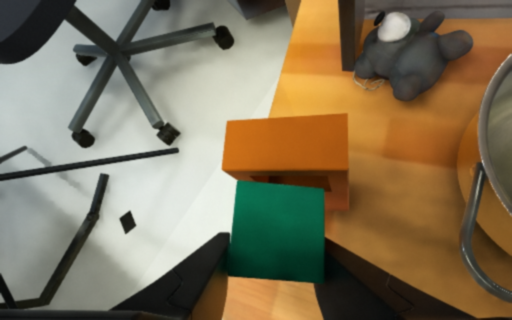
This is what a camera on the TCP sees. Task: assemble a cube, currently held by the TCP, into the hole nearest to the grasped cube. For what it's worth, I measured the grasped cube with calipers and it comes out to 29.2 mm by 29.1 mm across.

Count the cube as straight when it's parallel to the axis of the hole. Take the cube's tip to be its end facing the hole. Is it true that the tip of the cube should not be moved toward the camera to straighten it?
No
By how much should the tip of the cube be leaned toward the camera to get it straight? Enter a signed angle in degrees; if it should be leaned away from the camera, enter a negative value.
3°
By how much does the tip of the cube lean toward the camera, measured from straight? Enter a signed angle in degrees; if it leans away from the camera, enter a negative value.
-3°
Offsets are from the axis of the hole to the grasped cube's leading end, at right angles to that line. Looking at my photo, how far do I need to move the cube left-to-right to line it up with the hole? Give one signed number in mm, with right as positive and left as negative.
+7 mm
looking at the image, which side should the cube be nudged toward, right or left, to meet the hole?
right
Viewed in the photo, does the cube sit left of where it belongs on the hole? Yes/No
Yes
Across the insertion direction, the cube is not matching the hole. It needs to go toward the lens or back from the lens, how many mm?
Back from the lens, 16 mm.
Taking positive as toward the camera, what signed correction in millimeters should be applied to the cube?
-16 mm
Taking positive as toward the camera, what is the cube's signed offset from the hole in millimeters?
+16 mm
